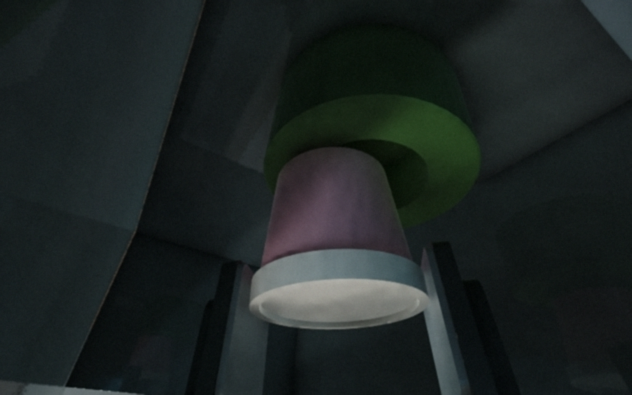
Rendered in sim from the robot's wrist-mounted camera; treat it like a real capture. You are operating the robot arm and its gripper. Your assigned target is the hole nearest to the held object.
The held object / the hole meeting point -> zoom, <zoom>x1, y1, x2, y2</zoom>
<zoom>170, 0, 550, 380</zoom>
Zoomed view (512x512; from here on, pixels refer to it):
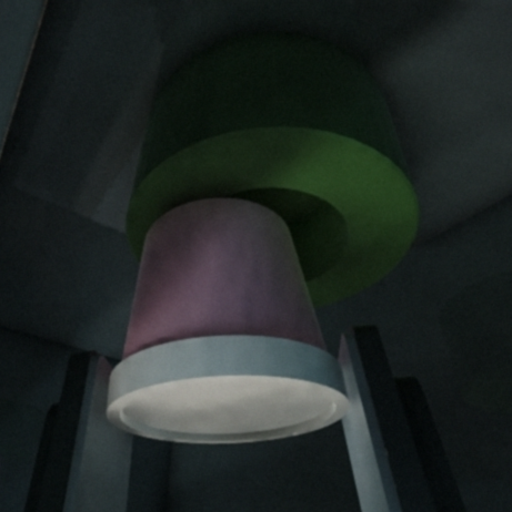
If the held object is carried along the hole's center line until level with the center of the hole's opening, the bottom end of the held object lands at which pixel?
(217, 237)
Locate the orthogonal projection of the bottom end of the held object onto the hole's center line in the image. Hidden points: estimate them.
(265, 256)
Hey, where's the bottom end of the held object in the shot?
(217, 248)
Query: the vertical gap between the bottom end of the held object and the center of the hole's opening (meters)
0.004 m
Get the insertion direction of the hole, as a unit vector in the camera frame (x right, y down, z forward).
[0.07, -0.81, 0.58]
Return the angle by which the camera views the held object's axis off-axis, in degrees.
53°
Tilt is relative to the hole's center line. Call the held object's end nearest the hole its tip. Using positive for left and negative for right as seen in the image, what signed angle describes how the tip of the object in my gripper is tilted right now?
5°
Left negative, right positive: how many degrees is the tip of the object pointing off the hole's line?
-5°
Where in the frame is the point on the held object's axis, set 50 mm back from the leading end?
(226, 417)
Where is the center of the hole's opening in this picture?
(265, 246)
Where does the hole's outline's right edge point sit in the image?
(348, 246)
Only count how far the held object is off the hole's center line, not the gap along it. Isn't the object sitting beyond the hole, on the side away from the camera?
No
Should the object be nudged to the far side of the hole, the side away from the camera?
Yes
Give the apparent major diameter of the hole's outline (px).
164 px
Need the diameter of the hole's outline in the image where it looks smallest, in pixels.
101 px
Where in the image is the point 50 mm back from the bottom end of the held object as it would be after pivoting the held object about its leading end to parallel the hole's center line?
(208, 416)
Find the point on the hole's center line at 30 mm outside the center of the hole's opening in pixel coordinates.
(268, 332)
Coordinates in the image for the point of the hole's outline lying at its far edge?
(261, 289)
